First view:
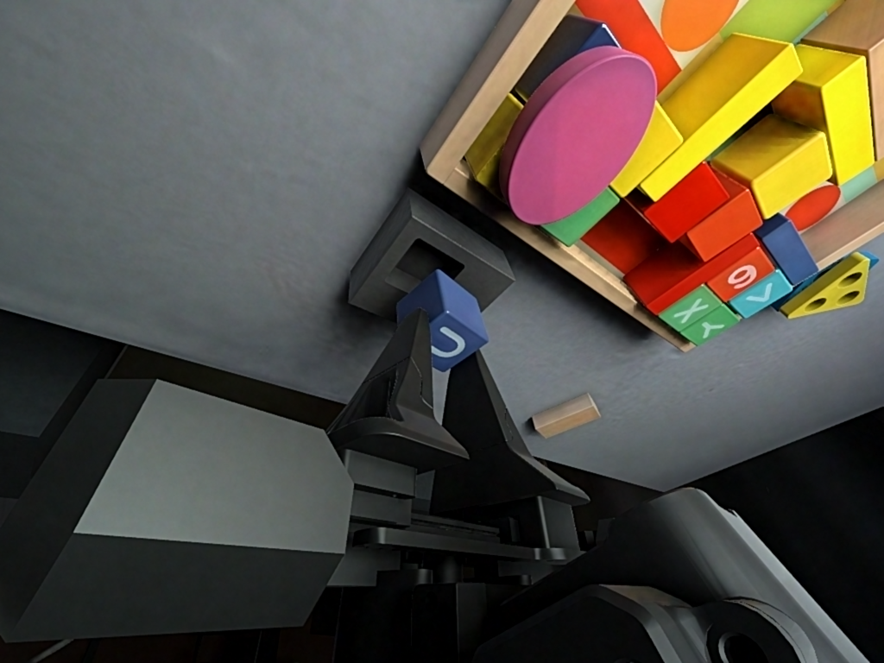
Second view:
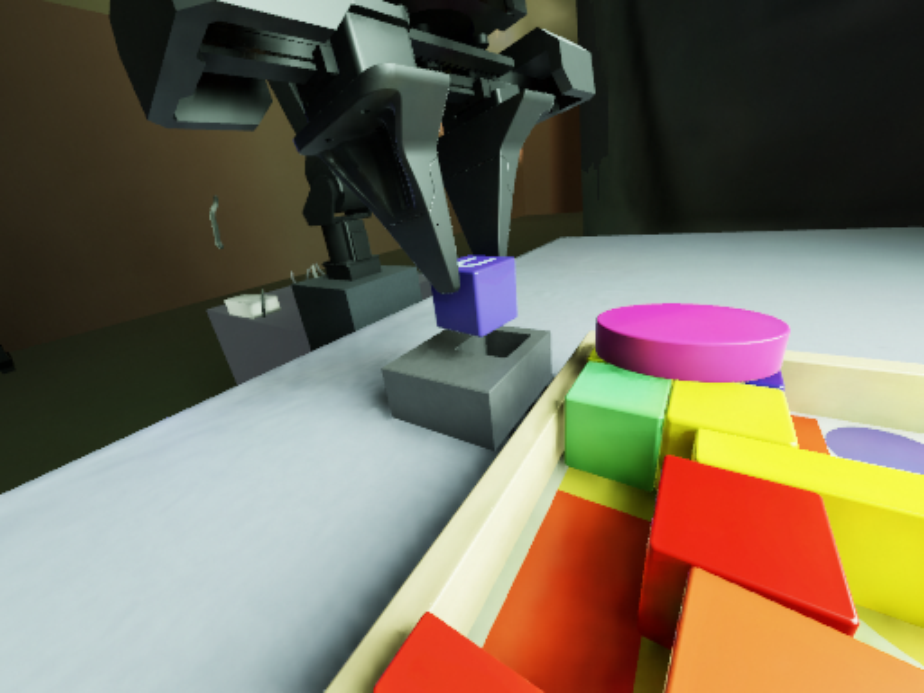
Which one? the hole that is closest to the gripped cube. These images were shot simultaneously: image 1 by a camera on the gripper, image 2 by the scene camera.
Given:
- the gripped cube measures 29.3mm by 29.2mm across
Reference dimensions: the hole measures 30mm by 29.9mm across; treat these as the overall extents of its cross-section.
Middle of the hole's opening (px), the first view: (424, 273)
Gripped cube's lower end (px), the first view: (436, 301)
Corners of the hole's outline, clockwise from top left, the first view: (417, 237), (466, 265), (431, 304), (383, 281)
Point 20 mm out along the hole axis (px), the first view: (429, 299)
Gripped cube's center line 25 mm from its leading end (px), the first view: (443, 338)
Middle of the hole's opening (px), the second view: (493, 341)
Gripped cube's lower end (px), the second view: (477, 322)
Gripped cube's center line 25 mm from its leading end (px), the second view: (472, 271)
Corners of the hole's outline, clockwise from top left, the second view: (453, 349), (482, 328), (532, 334), (506, 358)
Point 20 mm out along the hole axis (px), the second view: (490, 304)
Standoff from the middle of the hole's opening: 13.2 mm
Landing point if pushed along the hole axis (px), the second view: (479, 347)
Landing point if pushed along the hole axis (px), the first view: (433, 284)
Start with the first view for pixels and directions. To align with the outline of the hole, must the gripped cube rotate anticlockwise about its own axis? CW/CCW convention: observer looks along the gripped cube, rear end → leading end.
Yes
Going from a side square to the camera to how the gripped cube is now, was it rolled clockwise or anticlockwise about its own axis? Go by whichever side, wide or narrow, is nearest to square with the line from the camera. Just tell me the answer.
Anticlockwise
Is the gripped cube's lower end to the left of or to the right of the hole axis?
Right
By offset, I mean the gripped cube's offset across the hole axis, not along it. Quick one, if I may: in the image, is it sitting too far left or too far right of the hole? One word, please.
right
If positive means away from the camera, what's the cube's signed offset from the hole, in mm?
+8.0 mm
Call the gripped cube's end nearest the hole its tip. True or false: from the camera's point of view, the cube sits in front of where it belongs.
False
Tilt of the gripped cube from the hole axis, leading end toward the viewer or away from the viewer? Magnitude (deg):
0.0°
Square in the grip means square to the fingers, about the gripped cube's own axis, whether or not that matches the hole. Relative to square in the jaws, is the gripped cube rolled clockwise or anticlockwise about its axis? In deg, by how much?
Clockwise, 1.2°
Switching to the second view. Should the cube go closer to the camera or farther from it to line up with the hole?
Farther
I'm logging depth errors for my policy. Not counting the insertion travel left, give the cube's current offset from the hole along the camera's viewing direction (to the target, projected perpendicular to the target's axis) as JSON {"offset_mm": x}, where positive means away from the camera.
{"offset_mm": -5.0}
